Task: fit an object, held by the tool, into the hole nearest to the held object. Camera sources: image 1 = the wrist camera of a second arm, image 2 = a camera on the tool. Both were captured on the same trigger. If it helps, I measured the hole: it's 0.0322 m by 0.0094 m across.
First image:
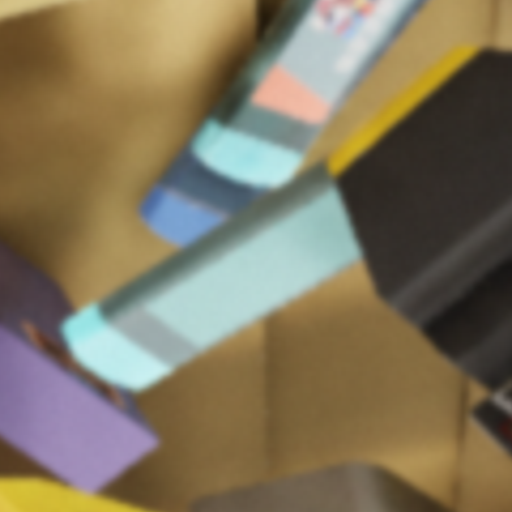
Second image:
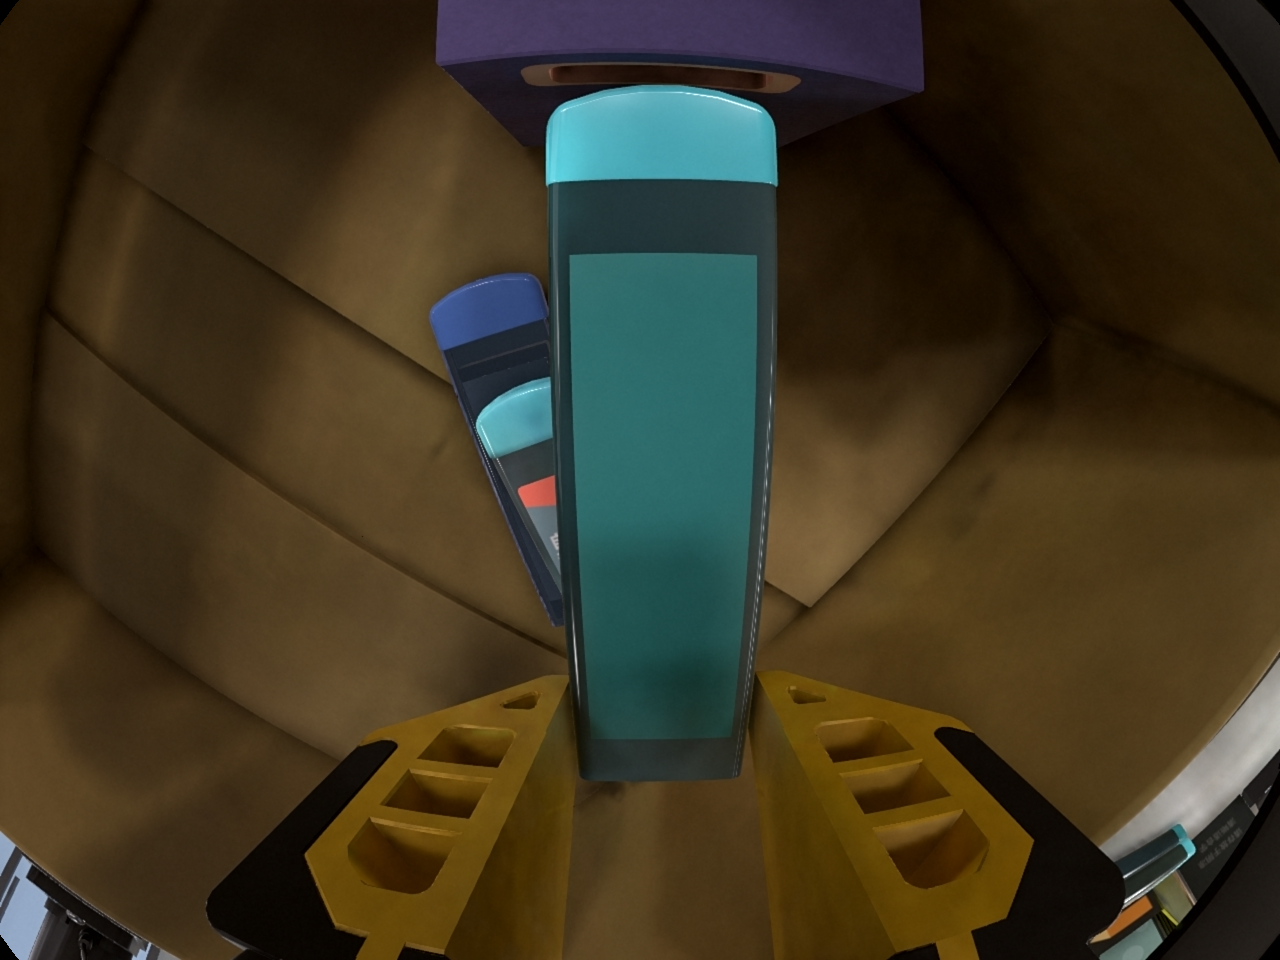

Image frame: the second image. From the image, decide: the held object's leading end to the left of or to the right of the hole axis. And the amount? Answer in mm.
0.2 mm left
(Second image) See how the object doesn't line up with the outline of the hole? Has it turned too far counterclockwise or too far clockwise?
counterclockwise
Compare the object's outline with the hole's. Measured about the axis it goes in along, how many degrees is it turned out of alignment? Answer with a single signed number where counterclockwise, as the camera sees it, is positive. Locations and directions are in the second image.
+4 degrees
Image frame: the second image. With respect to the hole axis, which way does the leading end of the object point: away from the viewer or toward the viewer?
Away
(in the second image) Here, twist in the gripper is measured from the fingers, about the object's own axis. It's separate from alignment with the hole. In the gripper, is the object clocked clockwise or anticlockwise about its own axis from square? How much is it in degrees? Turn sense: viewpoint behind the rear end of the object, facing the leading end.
1° clockwise
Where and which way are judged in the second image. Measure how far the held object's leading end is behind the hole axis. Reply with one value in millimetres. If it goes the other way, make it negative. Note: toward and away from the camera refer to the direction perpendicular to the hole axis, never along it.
-2.6
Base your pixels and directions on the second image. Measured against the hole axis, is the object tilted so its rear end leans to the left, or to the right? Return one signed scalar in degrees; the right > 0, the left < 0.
1
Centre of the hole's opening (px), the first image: (74, 365)
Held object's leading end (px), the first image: (89, 363)
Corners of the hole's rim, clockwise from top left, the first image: (30, 326), (106, 382), (119, 404), (42, 347)
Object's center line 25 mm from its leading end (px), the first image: (167, 316)
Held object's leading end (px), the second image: (660, 92)
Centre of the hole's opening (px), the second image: (661, 74)
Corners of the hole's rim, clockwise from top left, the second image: (546, 66), (779, 75), (761, 90), (553, 83)
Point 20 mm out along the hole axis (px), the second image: (661, 201)
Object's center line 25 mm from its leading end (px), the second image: (662, 257)
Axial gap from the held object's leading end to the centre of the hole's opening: 3.7 mm
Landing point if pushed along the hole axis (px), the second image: (660, 69)
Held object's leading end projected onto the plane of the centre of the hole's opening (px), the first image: (79, 372)
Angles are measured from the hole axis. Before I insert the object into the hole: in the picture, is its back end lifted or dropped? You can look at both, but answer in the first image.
Dropped
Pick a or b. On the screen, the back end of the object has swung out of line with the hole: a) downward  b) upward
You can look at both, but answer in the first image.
a
